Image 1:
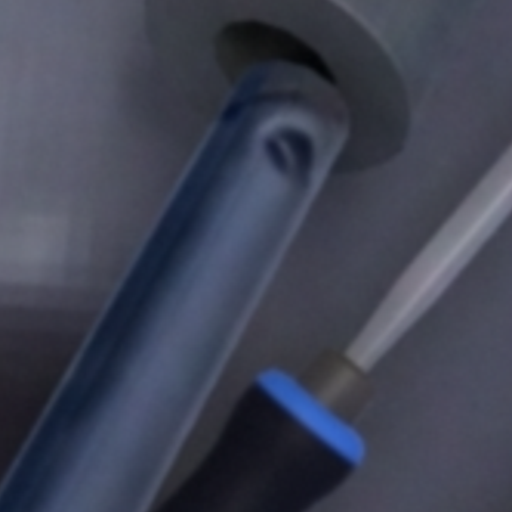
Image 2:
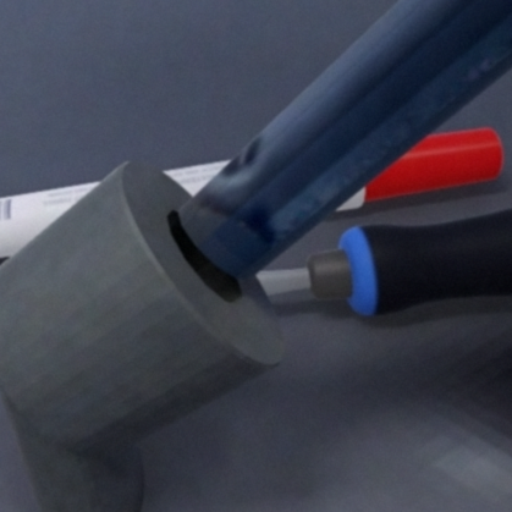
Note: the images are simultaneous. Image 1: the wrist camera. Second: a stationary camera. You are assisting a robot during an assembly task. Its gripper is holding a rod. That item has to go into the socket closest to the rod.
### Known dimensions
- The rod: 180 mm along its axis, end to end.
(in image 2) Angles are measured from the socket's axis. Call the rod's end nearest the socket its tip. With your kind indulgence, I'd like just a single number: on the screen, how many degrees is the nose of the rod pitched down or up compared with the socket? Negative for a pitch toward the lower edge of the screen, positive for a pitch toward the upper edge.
-6°
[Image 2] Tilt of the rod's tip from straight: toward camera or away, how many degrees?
Away, 4°
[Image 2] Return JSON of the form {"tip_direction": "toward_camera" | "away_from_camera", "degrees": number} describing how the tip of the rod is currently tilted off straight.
{"tip_direction": "away_from_camera", "degrees": 4}
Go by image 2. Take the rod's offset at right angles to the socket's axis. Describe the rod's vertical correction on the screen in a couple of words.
Move it down
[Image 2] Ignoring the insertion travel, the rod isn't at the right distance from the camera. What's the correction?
Bring it closer to the camera.
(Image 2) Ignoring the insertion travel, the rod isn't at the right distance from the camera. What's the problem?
It's too far from the camera.
